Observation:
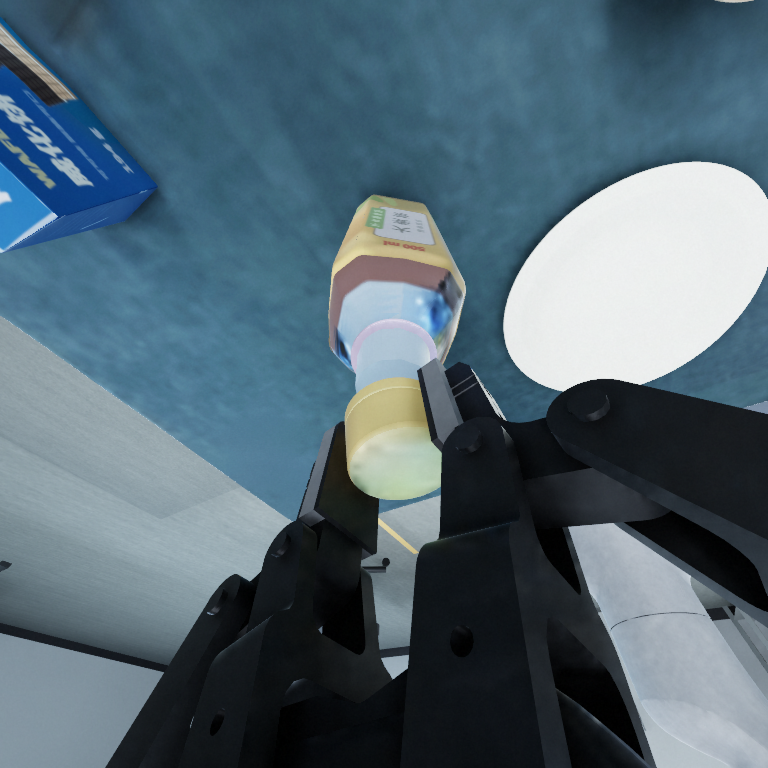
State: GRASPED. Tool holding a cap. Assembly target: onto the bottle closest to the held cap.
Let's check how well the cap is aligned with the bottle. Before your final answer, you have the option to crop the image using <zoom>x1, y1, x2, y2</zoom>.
<zoom>300, 330, 460, 490</zoom>
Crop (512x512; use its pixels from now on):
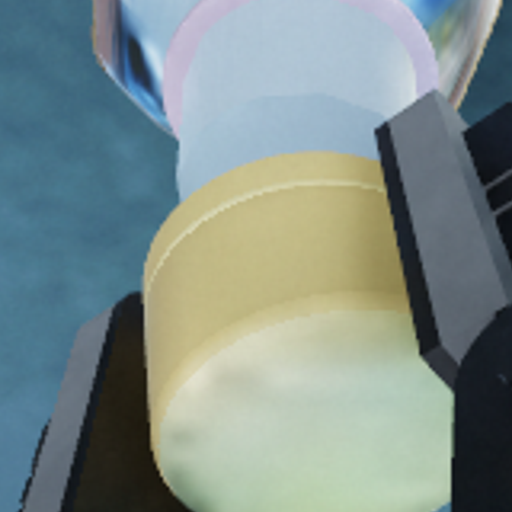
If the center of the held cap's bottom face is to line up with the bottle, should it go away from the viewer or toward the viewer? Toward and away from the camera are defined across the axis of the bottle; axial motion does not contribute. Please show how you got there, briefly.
Leading end at (301, 278), bottle at (300, 196)
Gap along the axis ≈ 9.9 mm
Pushed straight on, it lands at (302, 215)
Its miss has a component of 18.9 px away from the viewer
Scale that way ≈ 7.03 px/mm
Offset = 18.9 / 7.03 = 2.7 mm
Answer: Toward
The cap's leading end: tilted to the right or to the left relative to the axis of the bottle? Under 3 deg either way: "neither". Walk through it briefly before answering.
Leading end at (301, 278)
20 mm back along its center line: (331, 433)
If it were straight, that would be at (299, 439)
The difference has a component of 31.5 px to the right
At about 11.59 px/mm, that's 31.5 / 11.59 = 2.7 mm
Its rear end leans asin(2.7 / 20) = 8° that way, so its leading end points to the left
Answer: Left
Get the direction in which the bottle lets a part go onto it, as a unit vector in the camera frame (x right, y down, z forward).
[0.03, -0.62, 0.78]
